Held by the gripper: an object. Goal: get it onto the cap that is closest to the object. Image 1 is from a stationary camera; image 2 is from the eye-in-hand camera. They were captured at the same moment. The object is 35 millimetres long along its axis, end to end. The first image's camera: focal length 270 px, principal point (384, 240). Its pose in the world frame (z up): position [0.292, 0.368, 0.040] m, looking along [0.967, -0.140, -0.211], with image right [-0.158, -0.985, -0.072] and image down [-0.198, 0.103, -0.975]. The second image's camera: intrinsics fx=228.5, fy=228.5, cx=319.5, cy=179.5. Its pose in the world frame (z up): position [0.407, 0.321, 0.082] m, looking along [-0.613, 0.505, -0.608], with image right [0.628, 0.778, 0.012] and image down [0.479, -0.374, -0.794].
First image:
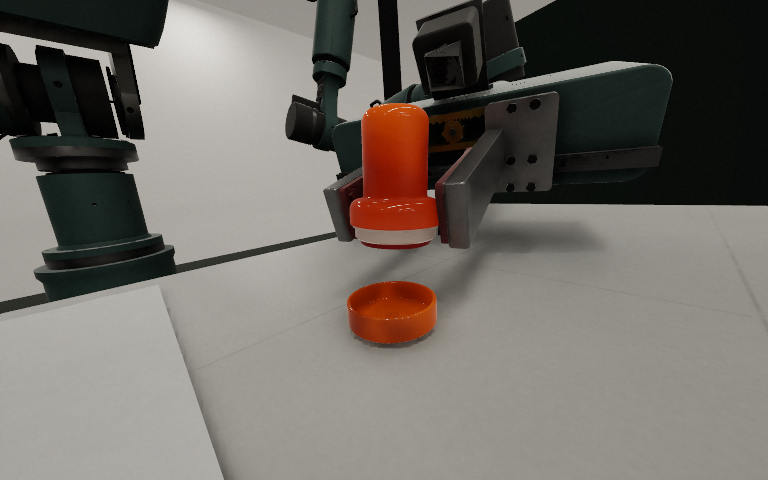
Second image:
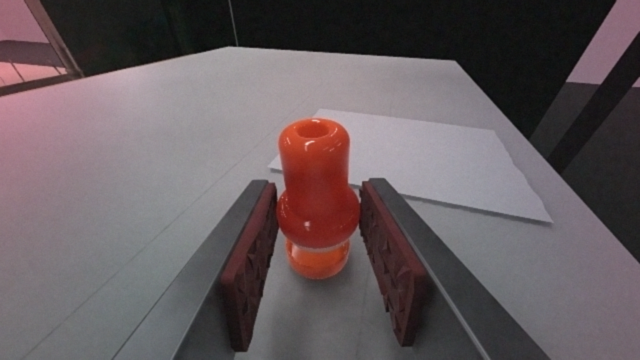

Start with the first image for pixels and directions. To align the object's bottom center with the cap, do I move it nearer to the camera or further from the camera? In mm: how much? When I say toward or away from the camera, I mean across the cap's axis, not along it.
Nearer, 5.2 mm
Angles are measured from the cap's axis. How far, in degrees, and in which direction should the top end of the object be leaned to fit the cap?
3° to the left
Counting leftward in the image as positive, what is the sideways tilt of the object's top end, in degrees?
-3°
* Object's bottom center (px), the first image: (395, 241)
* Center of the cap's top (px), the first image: (391, 296)
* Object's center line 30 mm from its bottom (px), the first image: (394, 131)
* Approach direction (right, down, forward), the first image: [0.07, 0.97, 0.21]
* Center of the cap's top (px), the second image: (317, 240)
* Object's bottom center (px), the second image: (319, 225)
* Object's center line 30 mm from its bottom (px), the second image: (314, 148)
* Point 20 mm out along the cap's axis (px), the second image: (318, 203)
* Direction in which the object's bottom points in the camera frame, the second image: [0.04, 0.78, 0.63]
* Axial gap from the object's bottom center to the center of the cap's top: 14.9 mm
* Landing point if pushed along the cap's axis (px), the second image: (318, 252)
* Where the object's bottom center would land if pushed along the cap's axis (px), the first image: (398, 289)
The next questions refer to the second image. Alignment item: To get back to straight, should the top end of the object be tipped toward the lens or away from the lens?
The top end should be tipped 2° away from the lens.
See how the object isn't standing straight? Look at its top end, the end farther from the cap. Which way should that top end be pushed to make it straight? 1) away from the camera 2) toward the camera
1
